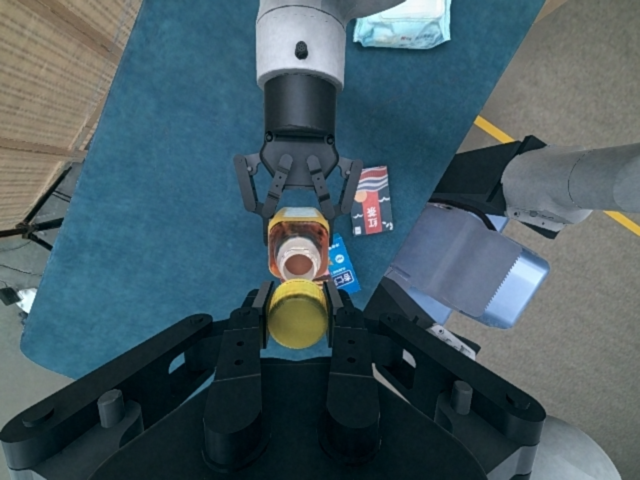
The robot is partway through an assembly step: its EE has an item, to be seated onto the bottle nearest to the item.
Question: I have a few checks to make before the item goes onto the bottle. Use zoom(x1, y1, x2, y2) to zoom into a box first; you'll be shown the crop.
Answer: zoom(250, 220, 380, 350)
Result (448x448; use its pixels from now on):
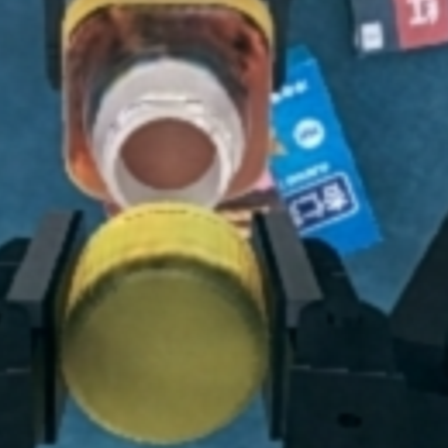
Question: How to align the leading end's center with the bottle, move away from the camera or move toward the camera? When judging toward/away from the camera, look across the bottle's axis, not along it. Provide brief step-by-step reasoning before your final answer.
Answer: Leading end at (167, 284), bottle at (168, 169)
Gap along the axis ≈ 32.2 mm
Pushed straight on, it lands at (168, 214)
Its miss has a component of 44.9 px away from the camera
Scale that way ≈ 4.71 px/mm
Offset = 44.9 / 4.71 = 9.5 mm
So: Toward
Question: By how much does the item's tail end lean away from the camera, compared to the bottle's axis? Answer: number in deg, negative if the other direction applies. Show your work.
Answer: Leading end at (167, 284)
20 mm back along its center line: (165, 355)
If it were straight, that would be at (167, 345)
The difference has a component of 9.8 px away from the camera
At about 6.32 px/mm, that's 9.8 / 6.32 = 1.6 mm
Its tail end leans asin(1.6 / 20) = 5° that way, so its leading end points toward the camera
So: 5
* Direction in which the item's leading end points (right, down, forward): [-0.07, -0.28, 0.96]
